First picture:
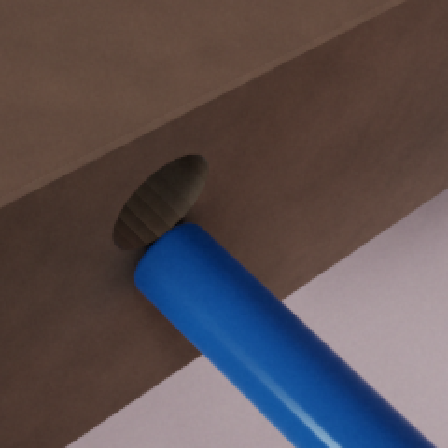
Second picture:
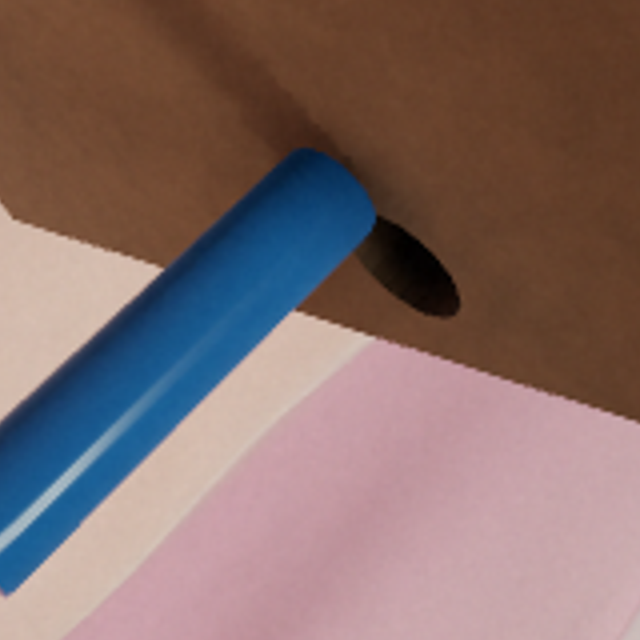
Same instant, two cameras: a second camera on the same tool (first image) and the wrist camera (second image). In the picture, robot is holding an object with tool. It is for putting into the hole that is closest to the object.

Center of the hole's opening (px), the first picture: (161, 203)
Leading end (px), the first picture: (163, 251)
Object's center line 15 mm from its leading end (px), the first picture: (270, 355)
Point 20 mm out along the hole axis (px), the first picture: (312, 352)
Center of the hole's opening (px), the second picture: (401, 265)
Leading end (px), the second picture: (337, 184)
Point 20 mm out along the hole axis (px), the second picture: (231, 440)
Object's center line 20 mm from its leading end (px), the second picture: (157, 358)
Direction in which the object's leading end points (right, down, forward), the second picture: [0.72, -0.67, 0.18]
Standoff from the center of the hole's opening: 0.2 mm
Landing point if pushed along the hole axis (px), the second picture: (339, 183)
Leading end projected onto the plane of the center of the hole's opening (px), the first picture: (162, 250)

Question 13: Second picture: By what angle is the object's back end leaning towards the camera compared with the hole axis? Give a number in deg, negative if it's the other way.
-1

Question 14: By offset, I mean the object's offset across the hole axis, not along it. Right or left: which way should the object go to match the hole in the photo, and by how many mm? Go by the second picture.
Right, 7.9 mm

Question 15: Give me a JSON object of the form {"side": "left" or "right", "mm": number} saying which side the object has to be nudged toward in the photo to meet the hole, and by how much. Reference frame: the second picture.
{"side": "right", "mm": 7.9}

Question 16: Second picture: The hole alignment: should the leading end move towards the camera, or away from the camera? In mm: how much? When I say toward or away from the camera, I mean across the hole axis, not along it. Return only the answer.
3.5 mm away

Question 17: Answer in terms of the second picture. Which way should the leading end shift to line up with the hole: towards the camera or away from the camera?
Away

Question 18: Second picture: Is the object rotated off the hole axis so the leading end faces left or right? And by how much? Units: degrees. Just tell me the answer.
1 degree right

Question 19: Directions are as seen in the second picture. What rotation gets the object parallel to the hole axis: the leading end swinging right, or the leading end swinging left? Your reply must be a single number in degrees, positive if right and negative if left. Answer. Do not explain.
-1
